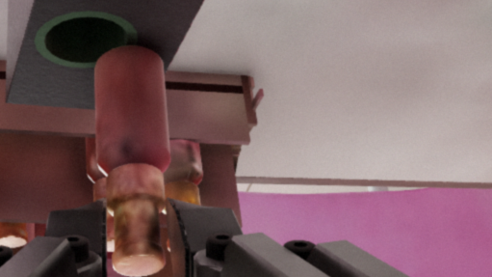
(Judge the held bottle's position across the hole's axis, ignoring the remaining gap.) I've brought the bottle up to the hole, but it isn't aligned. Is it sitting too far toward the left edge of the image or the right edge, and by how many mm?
The right edge, 11 mm
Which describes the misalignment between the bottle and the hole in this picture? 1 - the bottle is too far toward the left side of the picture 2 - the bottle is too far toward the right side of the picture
2
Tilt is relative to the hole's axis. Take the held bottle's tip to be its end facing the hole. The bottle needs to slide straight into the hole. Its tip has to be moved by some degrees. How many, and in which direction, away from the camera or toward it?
3 degrees, toward the camera.
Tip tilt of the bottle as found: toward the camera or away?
As found, the tip is tilted 3° away from the camera.
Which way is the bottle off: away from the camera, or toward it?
away
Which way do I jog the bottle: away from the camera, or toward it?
toward
